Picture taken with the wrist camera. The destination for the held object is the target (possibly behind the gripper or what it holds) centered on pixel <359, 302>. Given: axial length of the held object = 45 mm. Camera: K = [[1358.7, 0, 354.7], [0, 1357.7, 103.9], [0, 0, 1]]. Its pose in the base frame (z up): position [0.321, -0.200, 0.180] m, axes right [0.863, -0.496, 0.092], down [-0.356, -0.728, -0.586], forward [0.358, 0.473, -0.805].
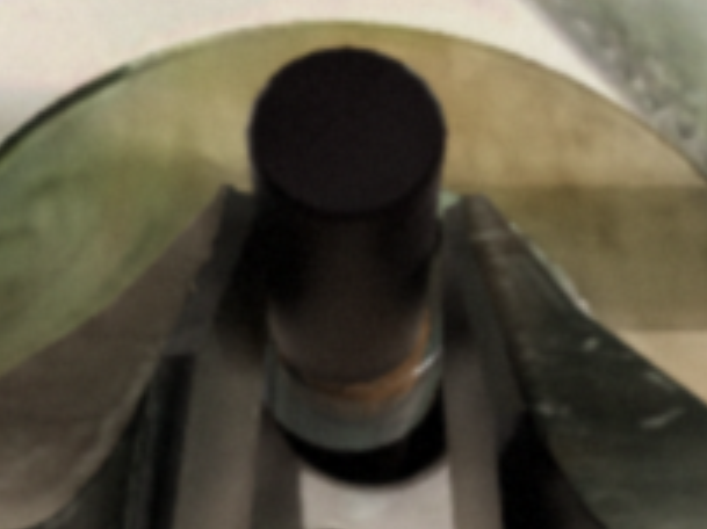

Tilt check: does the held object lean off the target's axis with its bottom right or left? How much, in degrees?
4 deg right

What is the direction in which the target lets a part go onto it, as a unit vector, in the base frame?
[0.00, 0.00, -1.00]

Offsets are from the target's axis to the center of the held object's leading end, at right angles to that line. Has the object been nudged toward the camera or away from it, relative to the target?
Toward it

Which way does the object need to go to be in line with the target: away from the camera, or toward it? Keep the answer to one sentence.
It needs to go away from the camera.

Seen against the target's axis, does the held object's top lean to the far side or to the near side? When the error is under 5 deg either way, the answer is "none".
Near side

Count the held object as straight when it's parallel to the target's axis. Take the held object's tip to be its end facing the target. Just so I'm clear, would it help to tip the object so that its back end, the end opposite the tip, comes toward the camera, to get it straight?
No

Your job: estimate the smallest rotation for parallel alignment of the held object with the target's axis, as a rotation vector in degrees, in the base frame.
[-3, 8, 0]

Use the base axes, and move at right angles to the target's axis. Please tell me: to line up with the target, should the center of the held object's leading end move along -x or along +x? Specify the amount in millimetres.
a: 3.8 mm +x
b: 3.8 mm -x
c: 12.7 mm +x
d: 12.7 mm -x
a

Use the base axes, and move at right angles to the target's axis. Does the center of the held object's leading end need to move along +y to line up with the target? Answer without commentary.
Yes

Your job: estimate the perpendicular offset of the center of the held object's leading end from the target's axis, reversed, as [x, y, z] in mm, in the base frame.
[3.8, 2.8, 0.0]
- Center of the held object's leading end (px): (347, 313)
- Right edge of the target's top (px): (457, 321)
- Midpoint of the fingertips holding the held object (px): (347, 184)
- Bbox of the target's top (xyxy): [261, 217, 457, 394]
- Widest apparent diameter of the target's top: 198 px
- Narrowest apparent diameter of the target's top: 175 px
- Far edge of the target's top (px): (375, 218)
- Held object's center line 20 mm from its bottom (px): (347, 243)
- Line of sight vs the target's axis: 28 deg

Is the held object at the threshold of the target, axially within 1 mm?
No
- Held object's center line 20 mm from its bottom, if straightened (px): (364, 224)
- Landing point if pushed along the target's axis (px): (343, 334)
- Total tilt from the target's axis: 8 deg
